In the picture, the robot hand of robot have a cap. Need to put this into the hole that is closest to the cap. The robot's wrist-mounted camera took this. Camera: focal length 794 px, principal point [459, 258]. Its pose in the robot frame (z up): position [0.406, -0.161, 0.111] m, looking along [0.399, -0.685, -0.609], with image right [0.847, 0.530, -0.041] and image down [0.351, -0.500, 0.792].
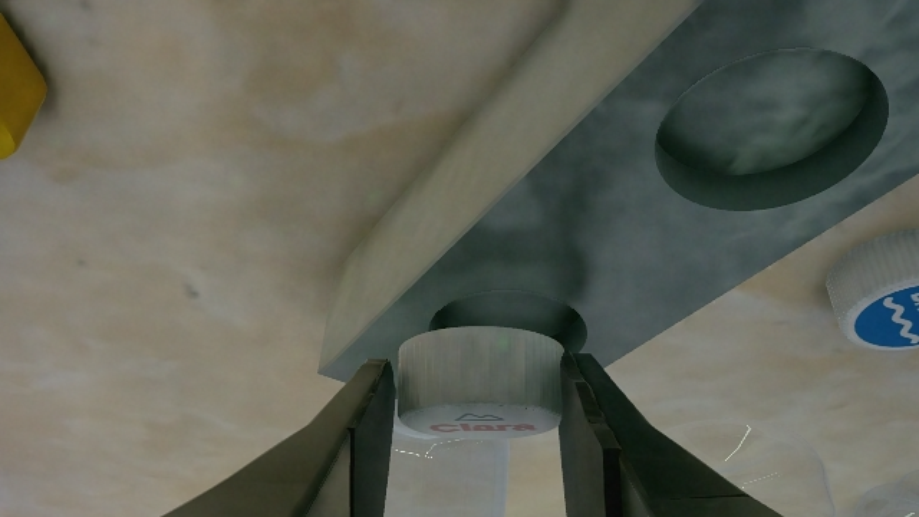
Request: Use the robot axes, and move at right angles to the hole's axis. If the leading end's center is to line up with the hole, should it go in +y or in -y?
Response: -y
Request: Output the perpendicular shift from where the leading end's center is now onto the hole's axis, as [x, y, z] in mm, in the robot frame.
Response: [7.1, -1.9, 0.0]
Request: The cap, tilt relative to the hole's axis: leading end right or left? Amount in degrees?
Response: left, 1 degree
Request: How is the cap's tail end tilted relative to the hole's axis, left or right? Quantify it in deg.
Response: right, 1 degree
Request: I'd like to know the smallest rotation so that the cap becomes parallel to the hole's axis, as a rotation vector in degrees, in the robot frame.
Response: [-10, -8, 0]
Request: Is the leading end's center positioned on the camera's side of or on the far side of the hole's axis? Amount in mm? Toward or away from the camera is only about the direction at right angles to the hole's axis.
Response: camera's side, 5.5 mm
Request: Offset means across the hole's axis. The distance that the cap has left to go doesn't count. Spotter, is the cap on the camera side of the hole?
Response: Yes
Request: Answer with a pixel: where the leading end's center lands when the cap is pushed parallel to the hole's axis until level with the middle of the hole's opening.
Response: [482, 320]
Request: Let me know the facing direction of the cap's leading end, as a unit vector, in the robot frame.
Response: [-0.14, 0.18, -0.97]
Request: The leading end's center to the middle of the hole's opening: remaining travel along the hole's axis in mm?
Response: 7.5 mm
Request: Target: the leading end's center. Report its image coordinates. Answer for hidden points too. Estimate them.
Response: [481, 353]
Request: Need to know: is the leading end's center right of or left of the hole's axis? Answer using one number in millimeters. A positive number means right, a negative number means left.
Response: -4.9
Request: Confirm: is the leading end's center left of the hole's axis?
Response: yes
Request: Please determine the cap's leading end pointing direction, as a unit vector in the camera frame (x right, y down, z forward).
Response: [0.01, -0.91, 0.41]
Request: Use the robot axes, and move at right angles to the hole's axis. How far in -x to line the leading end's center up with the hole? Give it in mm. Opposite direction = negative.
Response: -7.1
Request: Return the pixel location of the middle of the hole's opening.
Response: [507, 335]
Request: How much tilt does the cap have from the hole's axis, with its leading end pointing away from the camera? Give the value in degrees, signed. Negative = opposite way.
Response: -13
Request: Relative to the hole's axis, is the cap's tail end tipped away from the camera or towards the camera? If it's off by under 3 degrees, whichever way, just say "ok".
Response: away
